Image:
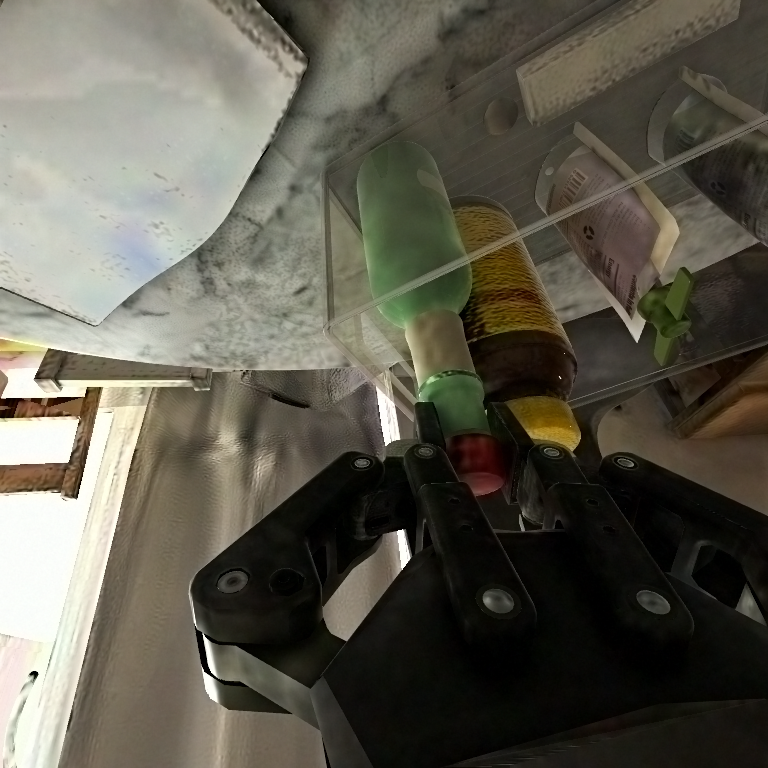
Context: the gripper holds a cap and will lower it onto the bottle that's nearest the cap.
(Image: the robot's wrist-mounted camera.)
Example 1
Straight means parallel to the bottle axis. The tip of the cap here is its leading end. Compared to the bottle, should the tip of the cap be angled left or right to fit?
Left.
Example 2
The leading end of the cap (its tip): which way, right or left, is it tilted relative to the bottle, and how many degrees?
Right, 5.1°
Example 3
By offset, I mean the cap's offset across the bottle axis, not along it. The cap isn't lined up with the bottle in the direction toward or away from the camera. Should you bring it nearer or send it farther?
Farther
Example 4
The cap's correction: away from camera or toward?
Away from the camera.
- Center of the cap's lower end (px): x=466, y=449
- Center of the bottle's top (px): x=463, y=443
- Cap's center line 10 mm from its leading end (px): x=470, y=475
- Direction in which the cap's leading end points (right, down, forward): [-0.03, -0.82, 0.58]
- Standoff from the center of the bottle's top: 5.7 mm
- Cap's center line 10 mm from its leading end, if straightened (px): x=472, y=475
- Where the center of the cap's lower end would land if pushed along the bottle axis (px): x=462, y=434
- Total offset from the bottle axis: 7.0 mm
